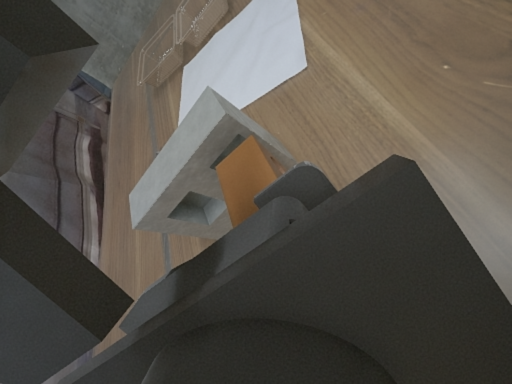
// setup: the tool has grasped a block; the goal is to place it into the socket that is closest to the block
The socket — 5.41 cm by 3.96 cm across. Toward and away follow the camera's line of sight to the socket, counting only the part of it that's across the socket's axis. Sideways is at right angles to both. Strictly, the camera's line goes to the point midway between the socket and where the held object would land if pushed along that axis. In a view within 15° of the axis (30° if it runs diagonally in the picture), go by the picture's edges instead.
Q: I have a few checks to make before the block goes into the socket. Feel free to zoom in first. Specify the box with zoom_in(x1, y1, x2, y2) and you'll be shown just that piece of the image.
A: zoom_in(160, 80, 320, 240)
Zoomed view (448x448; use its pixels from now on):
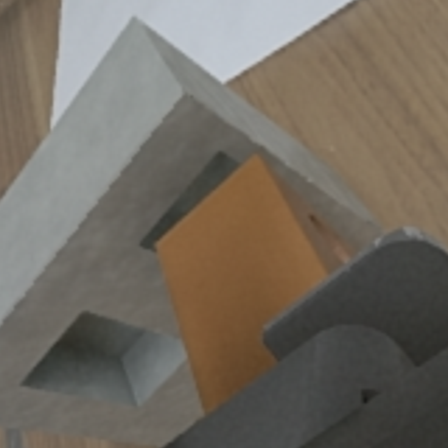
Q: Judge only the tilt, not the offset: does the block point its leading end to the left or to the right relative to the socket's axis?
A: Right
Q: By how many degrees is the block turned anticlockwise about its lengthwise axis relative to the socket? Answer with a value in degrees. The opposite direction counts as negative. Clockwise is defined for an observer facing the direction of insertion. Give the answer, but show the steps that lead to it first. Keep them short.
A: Across its leading end, its midline runs from (215, 287) to (310, 205)
Matched to the socket, that would run from (220, 290) to (305, 201)
So it's rolled about 7° clockwise
Answer: -7
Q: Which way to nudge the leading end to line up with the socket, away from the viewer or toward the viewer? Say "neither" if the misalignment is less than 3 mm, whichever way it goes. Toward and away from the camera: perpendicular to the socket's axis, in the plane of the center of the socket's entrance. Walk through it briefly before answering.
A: Leading end at (261, 247), socket at (236, 230)
Gap along the axis ≈ 20.4 mm
Pushed straight in, it lands at (236, 206)
Its miss has a component of 20.5 px toward the viewer
Scale that way ≈ 2.17 px/mm
Offset = 20.5 / 2.17 = 9.4 mm
Answer: Away
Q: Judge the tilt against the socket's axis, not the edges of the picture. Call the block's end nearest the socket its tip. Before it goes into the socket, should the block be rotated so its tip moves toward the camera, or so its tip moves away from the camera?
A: It should be rotated so its tip moves toward the camera.
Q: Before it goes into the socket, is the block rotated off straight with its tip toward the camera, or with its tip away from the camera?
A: It's rotated with its tip away from the camera.
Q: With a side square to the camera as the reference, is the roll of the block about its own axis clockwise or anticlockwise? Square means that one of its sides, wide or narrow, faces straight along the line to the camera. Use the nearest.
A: Anticlockwise
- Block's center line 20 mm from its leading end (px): (282, 289)
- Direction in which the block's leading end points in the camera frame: [-0.30, -0.66, 0.69]
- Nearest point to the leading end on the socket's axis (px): (260, 271)
